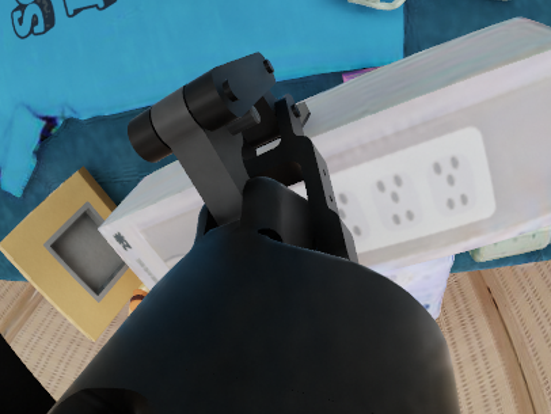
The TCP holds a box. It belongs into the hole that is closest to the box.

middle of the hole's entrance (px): x=92, y=252
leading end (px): x=155, y=243
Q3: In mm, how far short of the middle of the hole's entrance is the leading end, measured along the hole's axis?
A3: Can't tell exactly from this far: probably 146 to 189 mm. A closer look would settle it.
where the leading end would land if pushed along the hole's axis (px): x=81, y=254
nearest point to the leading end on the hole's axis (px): x=170, y=238
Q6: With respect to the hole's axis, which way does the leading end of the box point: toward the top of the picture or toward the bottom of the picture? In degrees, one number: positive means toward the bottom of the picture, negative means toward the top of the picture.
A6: 6
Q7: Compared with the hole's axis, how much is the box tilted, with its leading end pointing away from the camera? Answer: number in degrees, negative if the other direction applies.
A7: -14
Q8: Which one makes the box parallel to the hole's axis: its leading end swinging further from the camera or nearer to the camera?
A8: further
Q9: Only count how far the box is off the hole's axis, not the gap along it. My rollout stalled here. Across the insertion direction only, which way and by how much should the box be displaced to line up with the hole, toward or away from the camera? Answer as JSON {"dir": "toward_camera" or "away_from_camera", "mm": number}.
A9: {"dir": "away_from_camera", "mm": 14.2}
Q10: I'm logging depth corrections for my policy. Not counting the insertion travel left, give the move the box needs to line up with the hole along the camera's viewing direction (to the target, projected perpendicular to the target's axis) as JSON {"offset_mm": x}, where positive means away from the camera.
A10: {"offset_mm": 14.2}
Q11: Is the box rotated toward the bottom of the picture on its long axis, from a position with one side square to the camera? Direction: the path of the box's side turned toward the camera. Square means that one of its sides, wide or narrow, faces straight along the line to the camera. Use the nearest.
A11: yes
